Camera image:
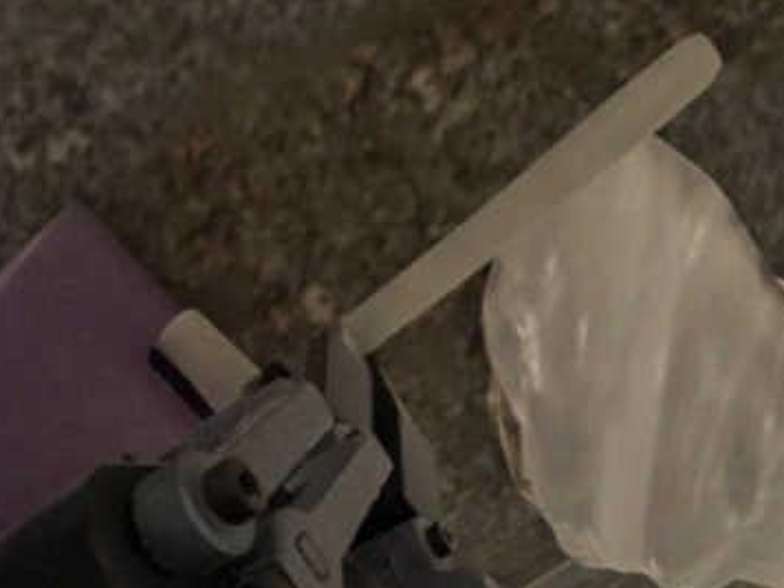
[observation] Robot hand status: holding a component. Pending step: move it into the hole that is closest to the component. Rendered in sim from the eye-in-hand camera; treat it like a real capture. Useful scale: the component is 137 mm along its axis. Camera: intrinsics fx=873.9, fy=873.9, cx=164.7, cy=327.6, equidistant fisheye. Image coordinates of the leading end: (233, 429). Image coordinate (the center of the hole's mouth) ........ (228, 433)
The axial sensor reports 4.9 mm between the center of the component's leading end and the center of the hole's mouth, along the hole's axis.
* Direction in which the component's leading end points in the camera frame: [-0.74, 0.60, 0.29]
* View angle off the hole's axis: 71.5 deg
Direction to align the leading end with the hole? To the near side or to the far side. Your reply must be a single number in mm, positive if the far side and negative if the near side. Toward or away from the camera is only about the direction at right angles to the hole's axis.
11
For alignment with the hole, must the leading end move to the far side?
Yes
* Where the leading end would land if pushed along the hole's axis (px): (216, 442)
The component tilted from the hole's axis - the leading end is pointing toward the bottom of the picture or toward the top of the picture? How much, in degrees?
Up, 1.0 deg
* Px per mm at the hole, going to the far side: 1.3
